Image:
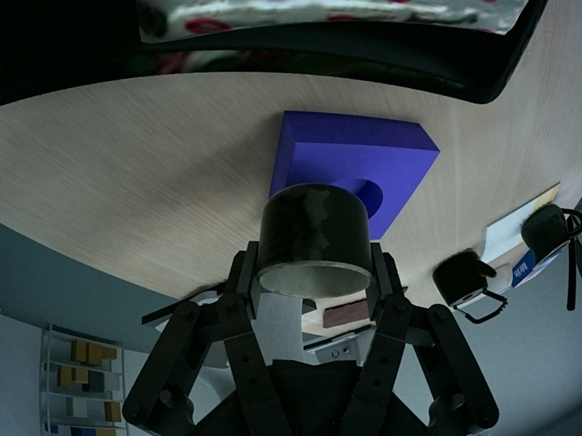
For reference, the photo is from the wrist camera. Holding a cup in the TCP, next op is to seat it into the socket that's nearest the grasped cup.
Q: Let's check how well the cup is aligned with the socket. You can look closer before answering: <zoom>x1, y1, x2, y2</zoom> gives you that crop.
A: <zoom>120, 50, 440, 370</zoom>
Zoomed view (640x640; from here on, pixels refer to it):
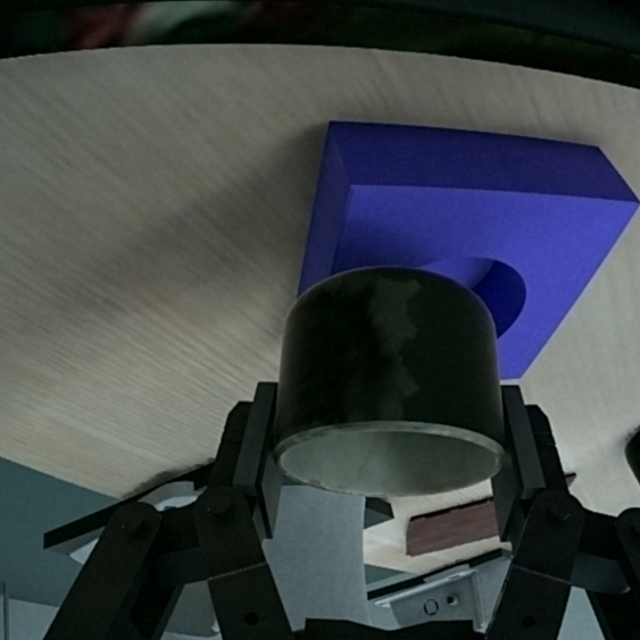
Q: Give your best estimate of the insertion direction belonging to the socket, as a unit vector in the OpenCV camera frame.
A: [-0.19, -0.80, 0.57]
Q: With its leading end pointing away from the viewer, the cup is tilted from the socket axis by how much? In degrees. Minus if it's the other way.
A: -1
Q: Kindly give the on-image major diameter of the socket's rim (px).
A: 181 px
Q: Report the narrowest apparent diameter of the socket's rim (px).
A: 101 px
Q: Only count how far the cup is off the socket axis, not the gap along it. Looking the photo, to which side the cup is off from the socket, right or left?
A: Left
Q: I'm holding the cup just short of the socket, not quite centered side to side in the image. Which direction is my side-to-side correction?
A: Rightward.
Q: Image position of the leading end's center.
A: (389, 317)
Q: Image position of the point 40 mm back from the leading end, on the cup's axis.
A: (388, 454)
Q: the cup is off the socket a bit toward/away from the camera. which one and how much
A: toward, 32 mm
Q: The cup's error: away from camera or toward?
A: Toward the camera.
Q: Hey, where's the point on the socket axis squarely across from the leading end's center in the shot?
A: (454, 354)
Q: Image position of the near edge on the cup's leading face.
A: (364, 262)
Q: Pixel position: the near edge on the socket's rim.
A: (426, 264)
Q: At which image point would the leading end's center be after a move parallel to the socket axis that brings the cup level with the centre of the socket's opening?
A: (377, 279)
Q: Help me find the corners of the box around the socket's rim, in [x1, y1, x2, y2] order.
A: [353, 256, 525, 370]
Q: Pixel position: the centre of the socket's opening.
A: (441, 319)
